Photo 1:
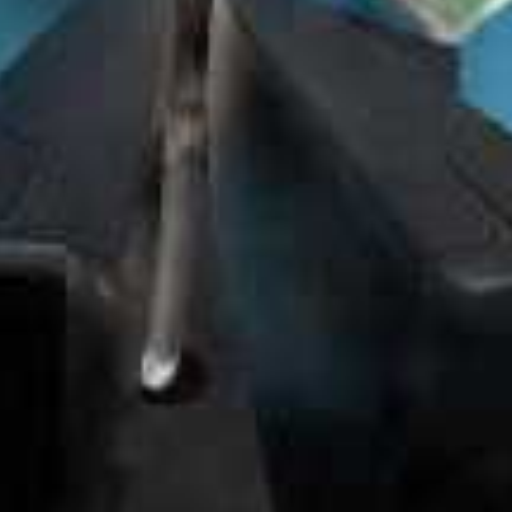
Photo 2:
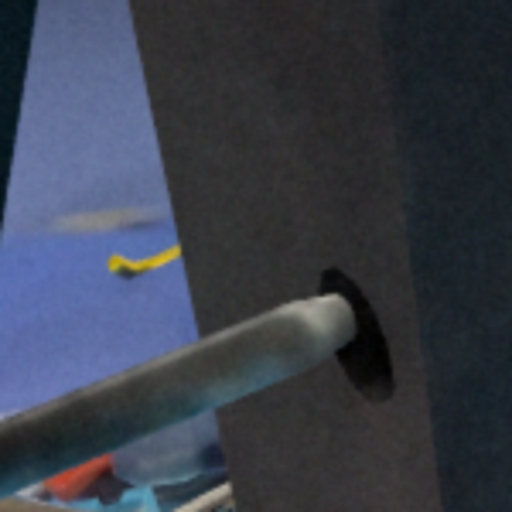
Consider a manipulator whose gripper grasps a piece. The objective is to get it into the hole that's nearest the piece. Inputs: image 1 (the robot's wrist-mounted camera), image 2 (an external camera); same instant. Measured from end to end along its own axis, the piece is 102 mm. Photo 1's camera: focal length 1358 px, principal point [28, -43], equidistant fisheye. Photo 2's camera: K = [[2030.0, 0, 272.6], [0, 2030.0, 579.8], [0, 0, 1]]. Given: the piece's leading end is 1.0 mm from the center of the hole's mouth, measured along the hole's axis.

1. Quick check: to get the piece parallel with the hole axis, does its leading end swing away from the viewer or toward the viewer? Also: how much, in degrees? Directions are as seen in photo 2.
Toward, 12.1 degrees

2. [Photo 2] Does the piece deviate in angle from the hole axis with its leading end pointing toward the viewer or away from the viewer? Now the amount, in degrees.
Away, 12.1 degrees

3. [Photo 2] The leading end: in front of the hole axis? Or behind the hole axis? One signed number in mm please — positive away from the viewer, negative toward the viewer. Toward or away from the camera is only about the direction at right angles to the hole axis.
-1.5

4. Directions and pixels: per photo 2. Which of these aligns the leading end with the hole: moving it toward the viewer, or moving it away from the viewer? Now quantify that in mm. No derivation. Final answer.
Away, 1.5 mm
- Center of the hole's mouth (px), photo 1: [158, 370]
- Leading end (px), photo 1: [154, 375]
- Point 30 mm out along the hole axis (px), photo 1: [250, 120]
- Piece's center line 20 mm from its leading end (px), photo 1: [170, 216]
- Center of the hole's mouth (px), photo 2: [356, 337]
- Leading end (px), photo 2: [341, 316]
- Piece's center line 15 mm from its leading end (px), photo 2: [166, 396]
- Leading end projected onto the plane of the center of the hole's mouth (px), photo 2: [353, 311]
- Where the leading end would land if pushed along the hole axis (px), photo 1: [151, 383]

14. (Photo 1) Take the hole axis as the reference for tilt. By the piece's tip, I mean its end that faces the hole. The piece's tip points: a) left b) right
b

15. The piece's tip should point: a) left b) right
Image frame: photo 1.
a
